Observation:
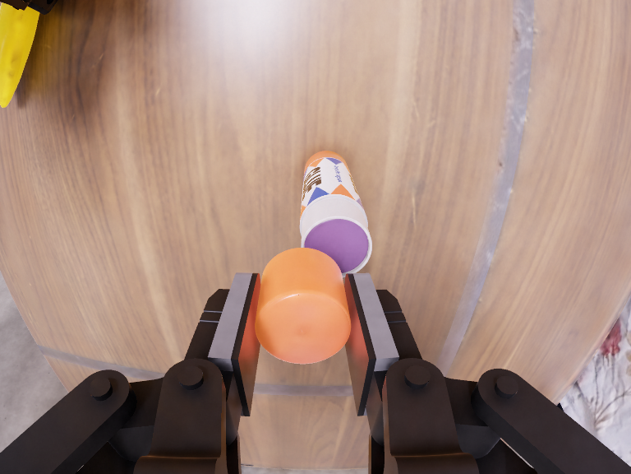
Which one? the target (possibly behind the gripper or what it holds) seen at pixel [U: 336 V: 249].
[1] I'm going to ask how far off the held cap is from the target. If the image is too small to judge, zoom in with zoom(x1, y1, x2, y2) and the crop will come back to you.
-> zoom(190, 160, 400, 370)
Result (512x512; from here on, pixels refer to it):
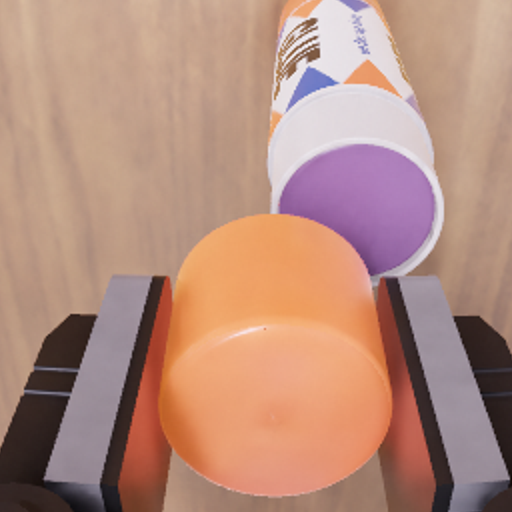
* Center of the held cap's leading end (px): (273, 302)
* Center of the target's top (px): (357, 217)
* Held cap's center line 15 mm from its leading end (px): (274, 367)
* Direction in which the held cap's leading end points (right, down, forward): [-0.05, -0.40, 0.91]
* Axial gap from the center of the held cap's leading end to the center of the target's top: 9.0 mm
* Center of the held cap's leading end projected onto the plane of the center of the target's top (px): (275, 266)
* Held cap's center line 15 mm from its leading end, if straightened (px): (270, 374)
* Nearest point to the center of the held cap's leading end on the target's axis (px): (362, 251)

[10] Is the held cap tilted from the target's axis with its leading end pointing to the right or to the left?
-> Left

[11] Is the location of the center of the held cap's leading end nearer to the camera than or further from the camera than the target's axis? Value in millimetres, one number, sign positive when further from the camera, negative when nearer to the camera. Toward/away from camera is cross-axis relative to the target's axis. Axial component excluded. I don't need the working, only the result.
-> 7.7

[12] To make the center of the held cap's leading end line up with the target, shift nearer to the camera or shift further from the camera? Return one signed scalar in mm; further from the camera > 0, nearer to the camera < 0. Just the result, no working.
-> -7.7

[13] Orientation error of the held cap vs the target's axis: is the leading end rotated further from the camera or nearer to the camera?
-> Further

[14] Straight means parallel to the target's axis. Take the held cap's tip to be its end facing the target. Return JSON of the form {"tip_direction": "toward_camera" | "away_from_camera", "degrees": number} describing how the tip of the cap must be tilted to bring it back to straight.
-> {"tip_direction": "toward_camera", "degrees": 4}
